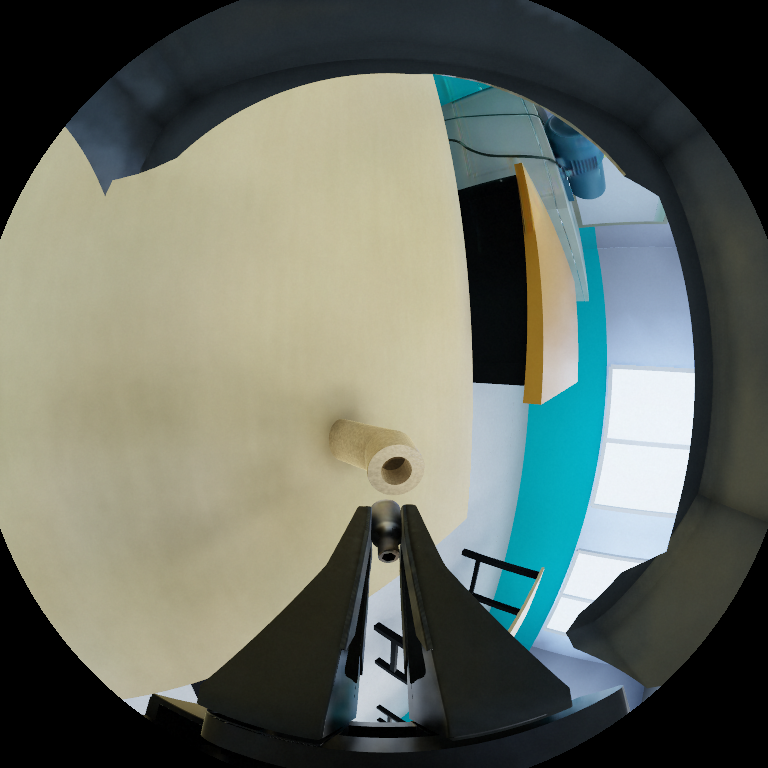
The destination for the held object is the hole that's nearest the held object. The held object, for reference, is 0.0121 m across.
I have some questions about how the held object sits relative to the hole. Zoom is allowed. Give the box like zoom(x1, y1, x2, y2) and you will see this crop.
zoom(310, 410, 460, 560)
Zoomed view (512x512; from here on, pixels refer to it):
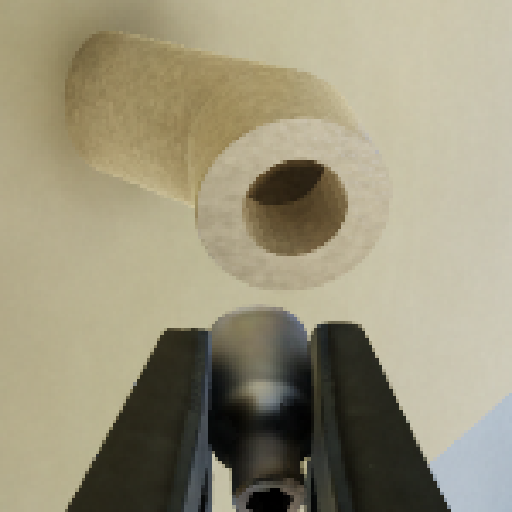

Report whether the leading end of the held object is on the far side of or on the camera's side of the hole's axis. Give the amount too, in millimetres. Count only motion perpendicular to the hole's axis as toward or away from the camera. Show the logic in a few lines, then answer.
Leading end at (255,342), hole at (295,208)
Gap along the axis ≈ 14.2 mm
Pushed straight in, it lands at (241,277)
Its miss has a component of 52.2 px away from the camera
Scale that way ≈ 6.91 px/mm
Offset = 52.2 / 6.91 = 7.6 mm
=> Far side, 7.6 mm

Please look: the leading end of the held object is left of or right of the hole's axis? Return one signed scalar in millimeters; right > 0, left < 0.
-8.7

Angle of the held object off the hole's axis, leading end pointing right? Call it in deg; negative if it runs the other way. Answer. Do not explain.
+5

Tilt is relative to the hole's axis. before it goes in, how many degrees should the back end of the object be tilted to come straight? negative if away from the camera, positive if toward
+6°

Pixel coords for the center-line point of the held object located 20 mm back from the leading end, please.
(267,475)

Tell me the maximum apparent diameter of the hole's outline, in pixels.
108 px

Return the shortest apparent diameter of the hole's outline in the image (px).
94 px

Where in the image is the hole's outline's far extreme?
(307,253)

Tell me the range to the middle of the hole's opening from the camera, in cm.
11.9 cm

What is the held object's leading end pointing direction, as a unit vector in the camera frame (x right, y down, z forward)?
[-0.05, -0.28, 0.96]

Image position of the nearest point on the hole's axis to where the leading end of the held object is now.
(316,267)
